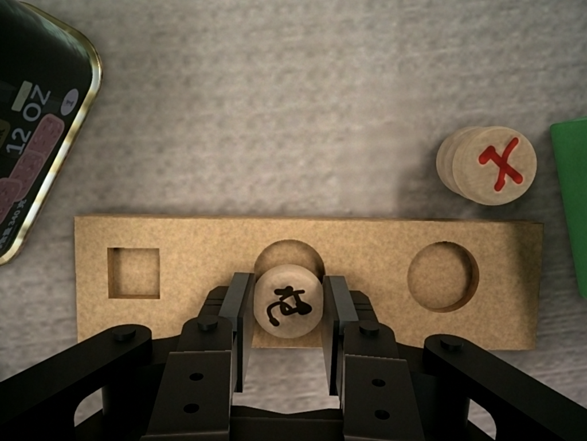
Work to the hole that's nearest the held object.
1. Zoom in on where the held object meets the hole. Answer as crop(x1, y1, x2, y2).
crop(180, 190, 360, 370)
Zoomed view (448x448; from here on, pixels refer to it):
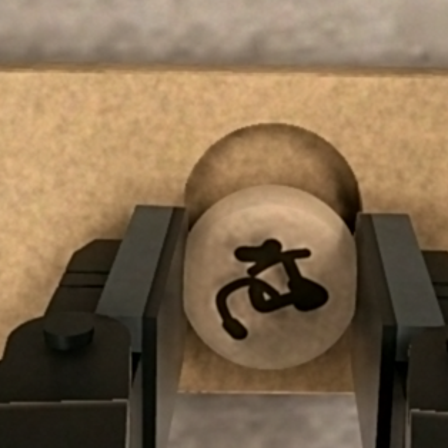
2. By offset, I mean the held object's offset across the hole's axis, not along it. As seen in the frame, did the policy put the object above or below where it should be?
Below
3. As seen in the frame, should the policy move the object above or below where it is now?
Above
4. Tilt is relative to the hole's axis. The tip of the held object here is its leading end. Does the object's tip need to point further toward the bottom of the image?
Yes
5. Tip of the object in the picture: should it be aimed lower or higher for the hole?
lower
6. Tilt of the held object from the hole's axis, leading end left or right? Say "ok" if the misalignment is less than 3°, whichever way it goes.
ok
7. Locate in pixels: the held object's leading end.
x=270, y=261
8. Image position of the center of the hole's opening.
x=272, y=213
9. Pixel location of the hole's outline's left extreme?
x=181, y=213
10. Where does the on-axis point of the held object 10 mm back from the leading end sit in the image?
x=269, y=291
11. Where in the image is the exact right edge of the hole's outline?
x=363, y=212
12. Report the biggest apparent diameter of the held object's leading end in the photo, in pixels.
169 px
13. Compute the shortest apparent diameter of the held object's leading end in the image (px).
157 px
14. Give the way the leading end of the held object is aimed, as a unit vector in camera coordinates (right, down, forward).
[0.00, -0.24, 0.97]
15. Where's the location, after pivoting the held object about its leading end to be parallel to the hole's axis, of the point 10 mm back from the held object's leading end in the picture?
x=270, y=281
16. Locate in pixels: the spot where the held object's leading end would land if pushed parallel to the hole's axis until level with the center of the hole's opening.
x=270, y=258
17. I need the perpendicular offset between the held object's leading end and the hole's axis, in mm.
7 mm
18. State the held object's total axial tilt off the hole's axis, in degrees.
8°
